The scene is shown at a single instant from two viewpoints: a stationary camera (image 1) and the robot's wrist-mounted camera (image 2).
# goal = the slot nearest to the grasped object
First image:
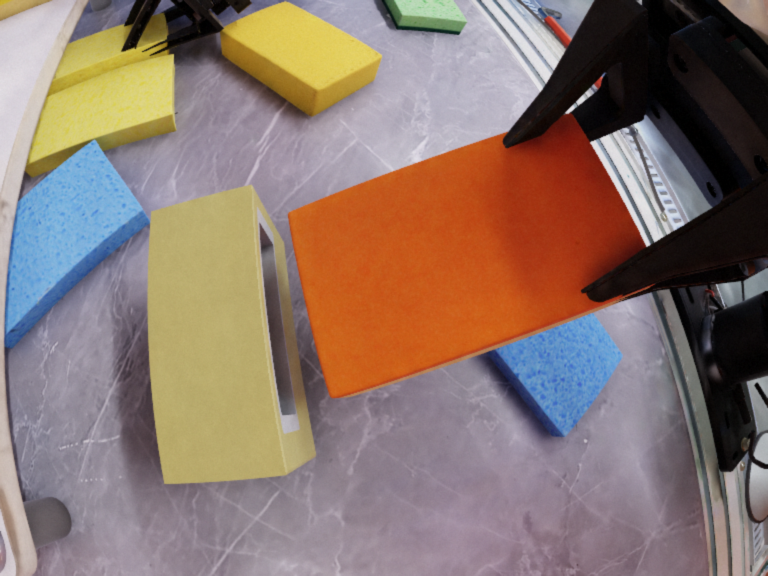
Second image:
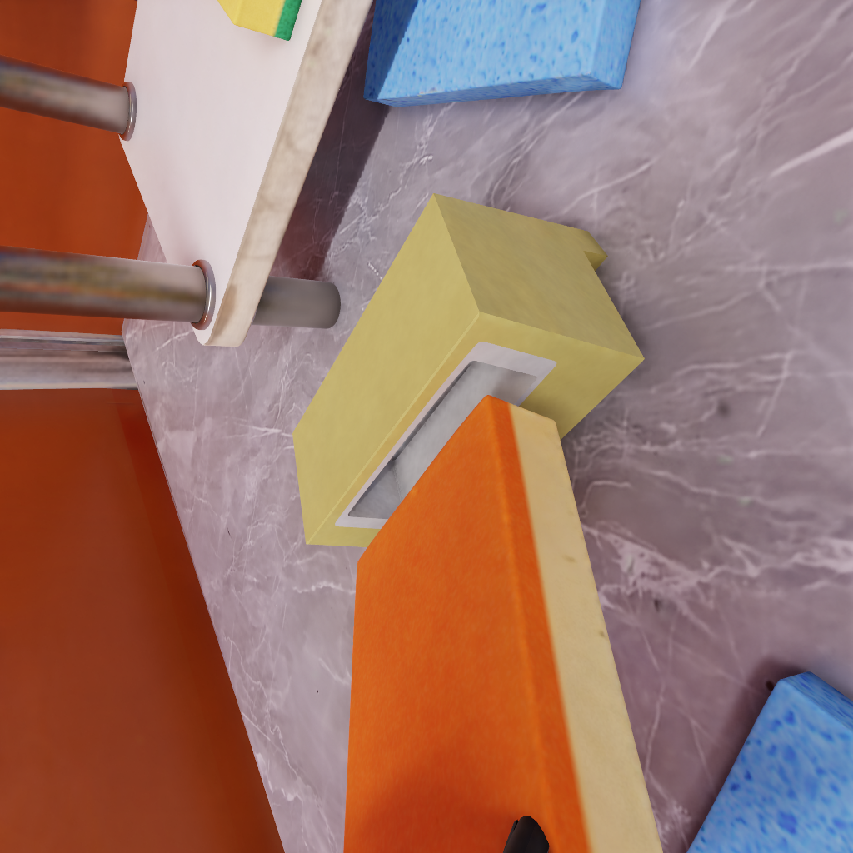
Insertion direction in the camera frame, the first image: [-0.98, 0.19, -0.06]
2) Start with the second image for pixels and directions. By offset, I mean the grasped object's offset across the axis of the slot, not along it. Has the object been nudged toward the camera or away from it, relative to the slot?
Toward it
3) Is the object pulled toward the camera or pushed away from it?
pulled
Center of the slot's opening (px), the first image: (275, 318)
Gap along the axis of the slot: 15.2 mm
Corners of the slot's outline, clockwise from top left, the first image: (258, 220), (273, 244), (296, 414), (281, 415)
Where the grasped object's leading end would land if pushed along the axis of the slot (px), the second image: (433, 448)
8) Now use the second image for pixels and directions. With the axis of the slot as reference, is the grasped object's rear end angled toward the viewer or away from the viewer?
Toward
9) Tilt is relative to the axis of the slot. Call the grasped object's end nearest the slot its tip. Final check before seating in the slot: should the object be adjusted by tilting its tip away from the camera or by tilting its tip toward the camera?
It should be adjusted by tilting its tip 12° toward the camera.
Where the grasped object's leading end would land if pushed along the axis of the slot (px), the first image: (273, 312)
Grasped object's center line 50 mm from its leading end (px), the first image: (445, 257)
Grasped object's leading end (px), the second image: (446, 495)
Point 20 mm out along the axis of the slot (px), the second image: (450, 515)
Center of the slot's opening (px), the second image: (433, 452)
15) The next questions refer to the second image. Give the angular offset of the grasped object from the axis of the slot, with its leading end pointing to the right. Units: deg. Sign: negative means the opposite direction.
8
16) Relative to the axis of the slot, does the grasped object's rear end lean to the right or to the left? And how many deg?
Left, 8 deg
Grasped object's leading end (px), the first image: (313, 304)
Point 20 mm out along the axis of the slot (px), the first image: (327, 308)
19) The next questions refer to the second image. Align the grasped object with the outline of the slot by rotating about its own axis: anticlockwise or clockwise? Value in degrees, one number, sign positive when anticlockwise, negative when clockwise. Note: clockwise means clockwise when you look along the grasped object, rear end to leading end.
0
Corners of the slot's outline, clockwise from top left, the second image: (468, 359), (540, 376), (408, 521), (345, 516)
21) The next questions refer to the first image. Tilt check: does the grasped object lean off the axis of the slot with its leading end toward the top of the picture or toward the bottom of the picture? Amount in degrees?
Down, 8 deg
